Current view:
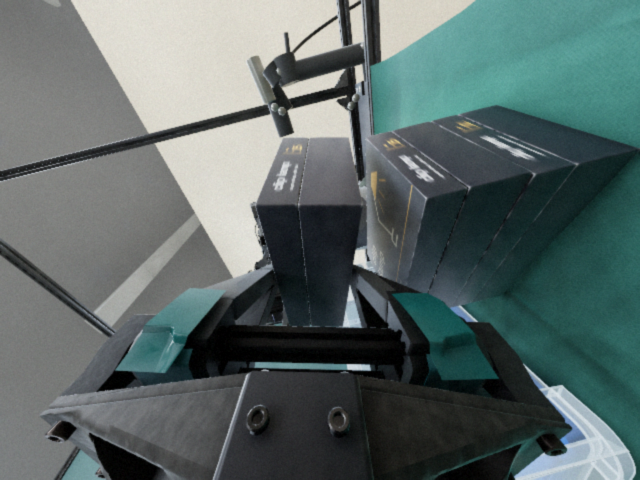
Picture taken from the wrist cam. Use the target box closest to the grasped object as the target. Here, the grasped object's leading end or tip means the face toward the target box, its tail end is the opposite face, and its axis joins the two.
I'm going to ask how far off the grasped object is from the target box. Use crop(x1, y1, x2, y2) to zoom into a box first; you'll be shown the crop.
crop(160, 50, 510, 400)
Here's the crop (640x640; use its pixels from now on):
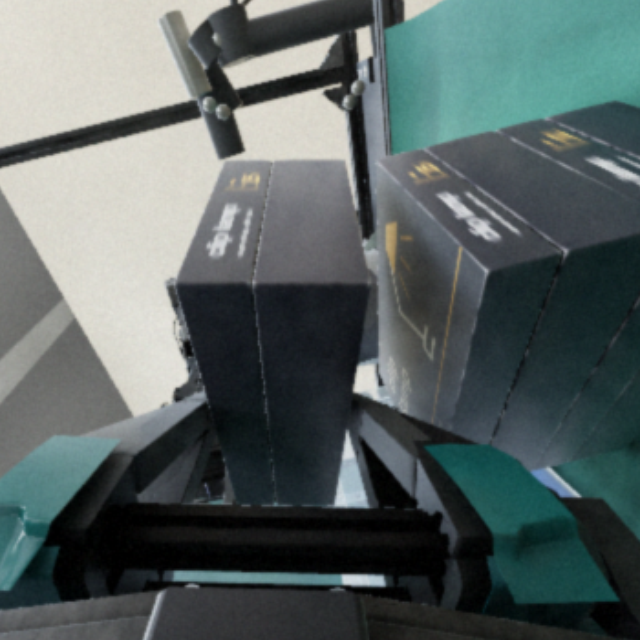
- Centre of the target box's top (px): (407, 345)
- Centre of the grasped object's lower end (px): (339, 351)
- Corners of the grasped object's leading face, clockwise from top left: (345, 159), (371, 283), (334, 506), (327, 376)
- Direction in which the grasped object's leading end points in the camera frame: [1.00, 0.01, -0.03]
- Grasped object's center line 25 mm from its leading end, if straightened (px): (287, 364)
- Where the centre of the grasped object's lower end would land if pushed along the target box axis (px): (406, 335)

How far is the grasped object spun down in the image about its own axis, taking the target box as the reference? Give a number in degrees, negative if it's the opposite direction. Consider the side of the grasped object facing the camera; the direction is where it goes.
0

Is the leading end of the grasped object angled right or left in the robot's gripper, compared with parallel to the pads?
Right

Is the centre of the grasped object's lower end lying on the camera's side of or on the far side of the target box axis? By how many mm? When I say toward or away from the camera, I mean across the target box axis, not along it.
Unclear from this view: somewhere between 6 mm to the camera's side and 7 mm to the far side. A closer look or another angle would help.

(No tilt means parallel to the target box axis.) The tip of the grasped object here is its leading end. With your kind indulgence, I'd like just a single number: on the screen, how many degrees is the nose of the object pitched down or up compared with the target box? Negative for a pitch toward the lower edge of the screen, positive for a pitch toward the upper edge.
-14°

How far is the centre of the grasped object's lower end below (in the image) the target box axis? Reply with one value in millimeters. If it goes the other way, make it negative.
-5
